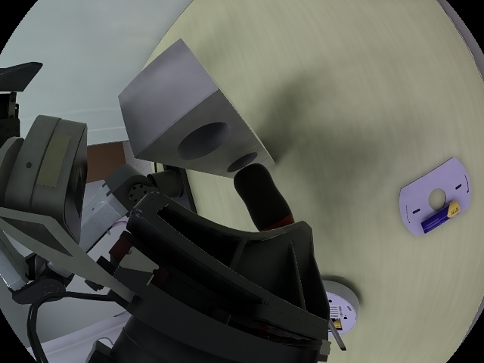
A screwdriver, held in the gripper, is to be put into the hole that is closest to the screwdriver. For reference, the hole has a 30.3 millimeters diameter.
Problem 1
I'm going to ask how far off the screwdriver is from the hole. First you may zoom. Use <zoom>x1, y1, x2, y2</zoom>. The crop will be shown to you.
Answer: <zoom>180, 120, 310, 250</zoom>
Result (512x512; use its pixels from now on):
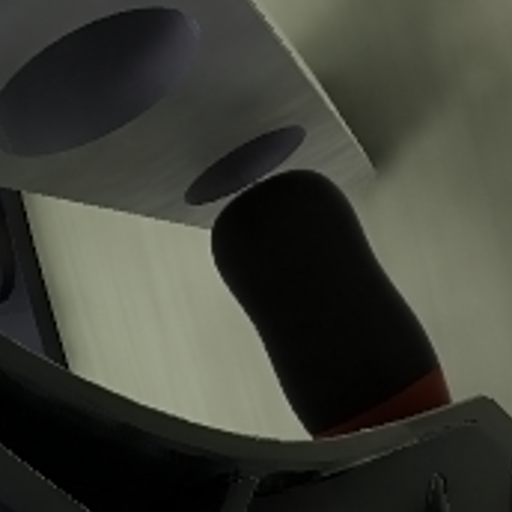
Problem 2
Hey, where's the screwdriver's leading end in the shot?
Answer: (257, 190)
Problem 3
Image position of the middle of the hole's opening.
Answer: (245, 167)
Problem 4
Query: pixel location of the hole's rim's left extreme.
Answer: (185, 203)
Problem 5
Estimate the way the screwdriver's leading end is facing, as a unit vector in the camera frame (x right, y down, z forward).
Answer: [-0.48, -0.86, 0.19]
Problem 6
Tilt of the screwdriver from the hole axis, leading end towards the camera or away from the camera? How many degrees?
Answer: 0.0°
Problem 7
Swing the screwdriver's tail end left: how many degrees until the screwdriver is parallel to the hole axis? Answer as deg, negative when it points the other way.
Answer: -1.4
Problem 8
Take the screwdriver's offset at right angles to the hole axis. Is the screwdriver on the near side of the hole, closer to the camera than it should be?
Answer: Yes
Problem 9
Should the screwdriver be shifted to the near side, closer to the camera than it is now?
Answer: No
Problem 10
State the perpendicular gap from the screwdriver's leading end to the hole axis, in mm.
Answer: 8.4
